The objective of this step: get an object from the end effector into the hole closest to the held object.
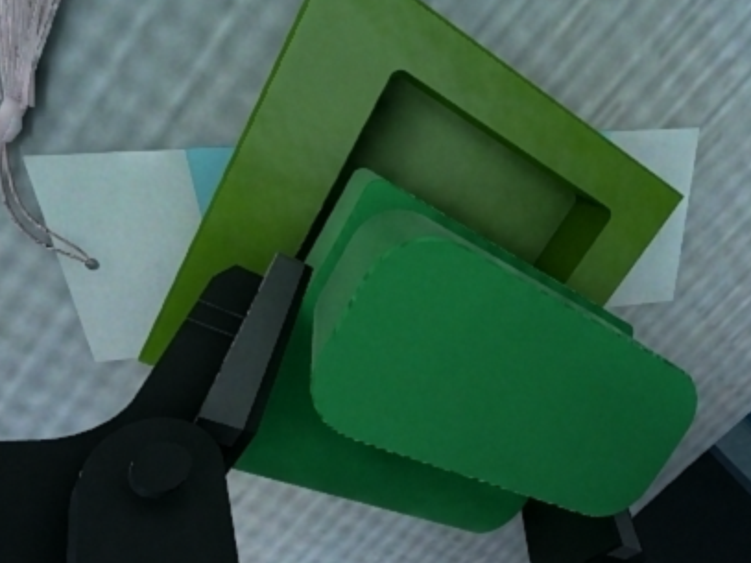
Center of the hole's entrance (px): [446, 258]
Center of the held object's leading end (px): [410, 338]
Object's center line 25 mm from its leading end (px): [432, 388]
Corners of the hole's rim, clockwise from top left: [396, 64], [615, 212], [482, 401], [267, 308]
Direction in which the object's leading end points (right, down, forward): [-0.29, -0.27, 0.92]
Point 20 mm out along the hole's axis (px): [458, 288]
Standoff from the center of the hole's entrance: 6 mm
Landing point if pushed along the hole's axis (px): [408, 327]

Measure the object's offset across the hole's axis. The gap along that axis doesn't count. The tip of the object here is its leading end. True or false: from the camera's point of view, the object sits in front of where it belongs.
False

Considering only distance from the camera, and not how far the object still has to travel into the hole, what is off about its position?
It is too far from the camera

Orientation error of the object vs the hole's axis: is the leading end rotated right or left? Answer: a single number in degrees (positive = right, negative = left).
-8

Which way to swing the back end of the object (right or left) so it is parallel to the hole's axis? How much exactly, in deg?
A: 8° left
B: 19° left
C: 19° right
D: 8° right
A

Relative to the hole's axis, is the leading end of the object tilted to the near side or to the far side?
Far side

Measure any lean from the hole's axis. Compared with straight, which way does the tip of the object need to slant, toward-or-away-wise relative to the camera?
Toward the camera
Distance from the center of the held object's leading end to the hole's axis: 22 mm
